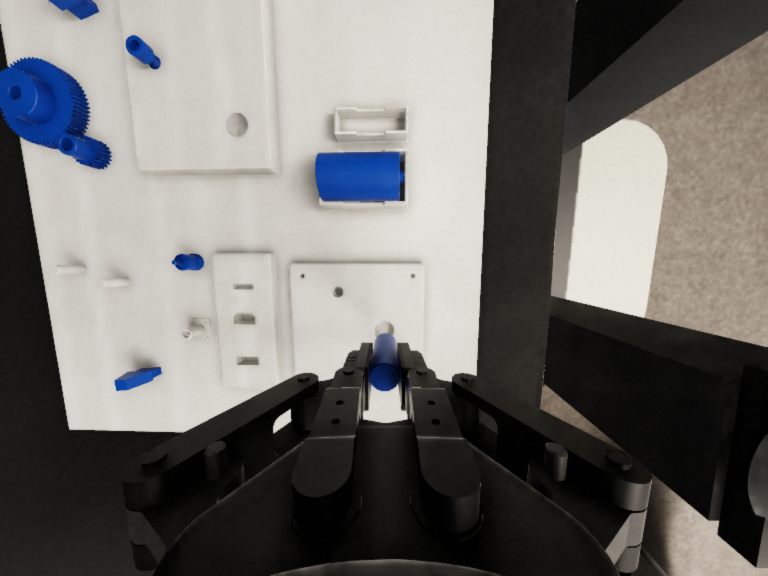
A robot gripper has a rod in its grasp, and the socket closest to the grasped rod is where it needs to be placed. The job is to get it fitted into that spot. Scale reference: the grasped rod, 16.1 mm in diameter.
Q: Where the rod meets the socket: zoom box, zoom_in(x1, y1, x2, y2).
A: zoom_in(360, 280, 460, 380)
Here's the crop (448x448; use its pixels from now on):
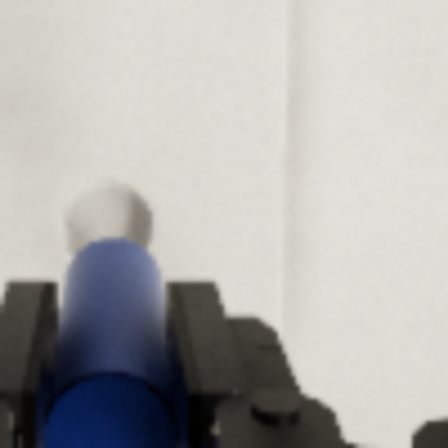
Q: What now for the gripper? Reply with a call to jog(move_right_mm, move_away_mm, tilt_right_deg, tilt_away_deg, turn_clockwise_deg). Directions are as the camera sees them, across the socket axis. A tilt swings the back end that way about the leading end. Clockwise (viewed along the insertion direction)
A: jog(-2.4, -1.5, -1, -1, 0)
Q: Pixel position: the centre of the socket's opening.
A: [106, 225]
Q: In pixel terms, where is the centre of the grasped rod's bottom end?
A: [113, 285]
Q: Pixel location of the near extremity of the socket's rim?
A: [110, 180]
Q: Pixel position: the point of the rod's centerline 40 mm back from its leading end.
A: [110, 400]
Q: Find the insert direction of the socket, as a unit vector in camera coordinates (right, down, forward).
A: [0.04, -0.12, 0.99]
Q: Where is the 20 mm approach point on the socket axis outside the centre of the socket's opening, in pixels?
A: [101, 260]
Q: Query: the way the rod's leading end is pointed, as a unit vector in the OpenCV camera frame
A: [0.01, -0.14, 0.99]
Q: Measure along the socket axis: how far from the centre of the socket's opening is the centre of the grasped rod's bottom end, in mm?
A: Unclear from this far: roughly 10 to 32 mm. A closer look would help.
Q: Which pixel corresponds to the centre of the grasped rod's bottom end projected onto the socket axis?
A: [99, 274]
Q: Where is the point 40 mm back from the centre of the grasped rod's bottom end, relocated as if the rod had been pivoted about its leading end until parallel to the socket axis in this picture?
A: [103, 394]
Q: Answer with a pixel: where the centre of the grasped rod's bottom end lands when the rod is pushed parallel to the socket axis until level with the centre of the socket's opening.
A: [117, 235]
